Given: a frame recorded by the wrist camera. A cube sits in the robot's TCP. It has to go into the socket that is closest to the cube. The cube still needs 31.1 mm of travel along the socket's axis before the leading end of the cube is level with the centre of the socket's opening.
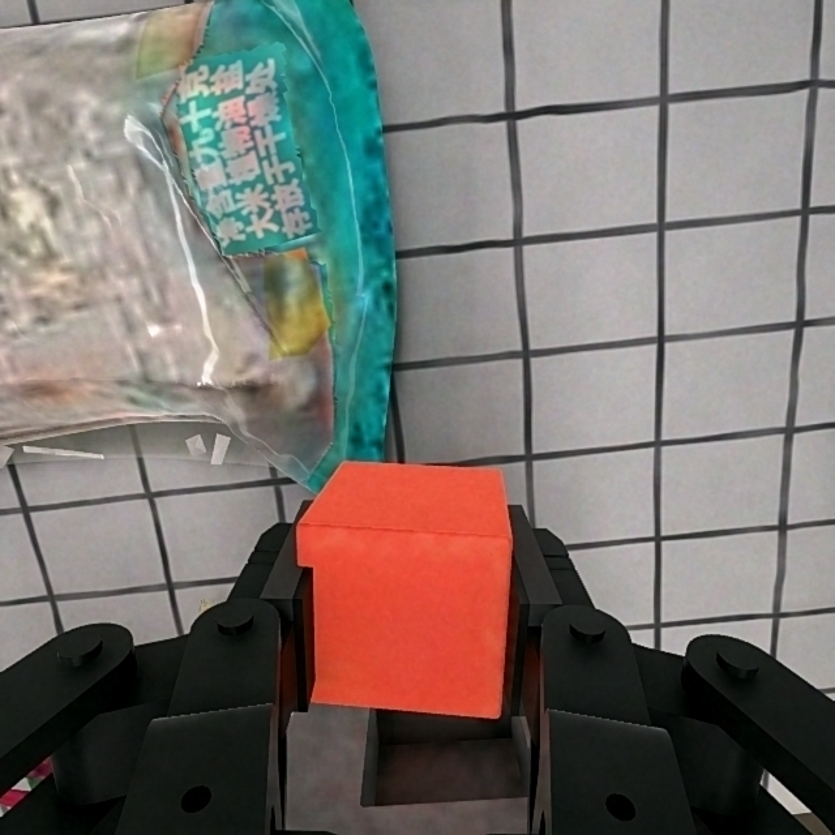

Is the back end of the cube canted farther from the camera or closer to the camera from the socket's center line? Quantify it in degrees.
farther, 1 degree
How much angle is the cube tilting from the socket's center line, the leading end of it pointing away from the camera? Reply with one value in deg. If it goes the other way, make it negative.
-1
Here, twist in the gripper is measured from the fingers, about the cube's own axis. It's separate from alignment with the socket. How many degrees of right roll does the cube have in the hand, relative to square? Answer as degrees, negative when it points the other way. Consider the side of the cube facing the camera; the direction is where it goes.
-6
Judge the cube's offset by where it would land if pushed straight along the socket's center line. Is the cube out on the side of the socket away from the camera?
No
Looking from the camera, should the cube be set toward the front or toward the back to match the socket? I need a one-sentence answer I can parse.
It should be set toward the back.
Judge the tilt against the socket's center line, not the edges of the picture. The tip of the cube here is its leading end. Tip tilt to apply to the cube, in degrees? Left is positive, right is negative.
-5°
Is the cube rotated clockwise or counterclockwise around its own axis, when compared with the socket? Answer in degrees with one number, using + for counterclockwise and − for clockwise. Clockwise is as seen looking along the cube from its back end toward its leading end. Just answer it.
-6
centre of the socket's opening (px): (444, 732)
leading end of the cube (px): (409, 650)
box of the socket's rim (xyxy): [359, 674, 539, 807]
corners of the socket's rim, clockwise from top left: (372, 682), (510, 674), (539, 796), (359, 807)
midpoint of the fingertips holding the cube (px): (411, 555)
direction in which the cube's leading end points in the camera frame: [-0.02, 0.97, 0.23]
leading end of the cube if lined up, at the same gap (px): (437, 618)
